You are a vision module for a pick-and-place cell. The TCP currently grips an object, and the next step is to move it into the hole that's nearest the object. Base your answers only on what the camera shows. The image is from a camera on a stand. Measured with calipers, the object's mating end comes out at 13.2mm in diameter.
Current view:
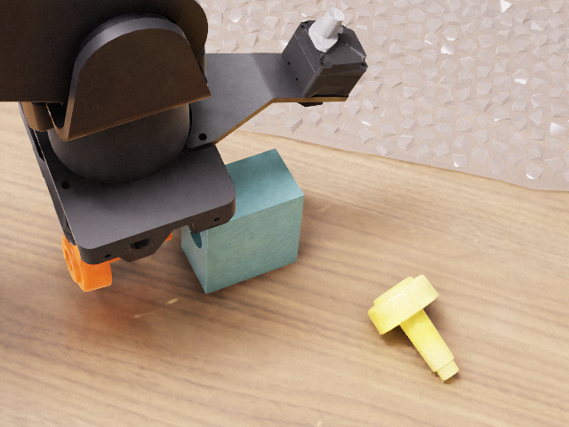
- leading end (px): x=169, y=229

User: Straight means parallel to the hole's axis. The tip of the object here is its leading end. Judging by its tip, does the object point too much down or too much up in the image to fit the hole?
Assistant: down
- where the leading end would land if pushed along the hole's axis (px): x=186, y=223
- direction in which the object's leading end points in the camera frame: [0.90, -0.28, 0.32]

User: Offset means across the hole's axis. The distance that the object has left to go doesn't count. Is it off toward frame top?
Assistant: Yes

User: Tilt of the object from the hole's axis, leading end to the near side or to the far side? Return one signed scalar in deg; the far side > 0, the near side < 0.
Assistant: +1
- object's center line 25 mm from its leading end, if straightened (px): x=119, y=246
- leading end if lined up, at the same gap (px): x=176, y=236

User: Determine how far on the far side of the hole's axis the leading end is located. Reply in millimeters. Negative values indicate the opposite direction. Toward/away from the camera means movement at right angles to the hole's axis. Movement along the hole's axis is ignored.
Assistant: +9

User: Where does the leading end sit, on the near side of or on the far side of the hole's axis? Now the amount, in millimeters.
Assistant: 9 mm to the far side
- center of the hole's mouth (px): x=194, y=230
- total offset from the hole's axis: 10 mm
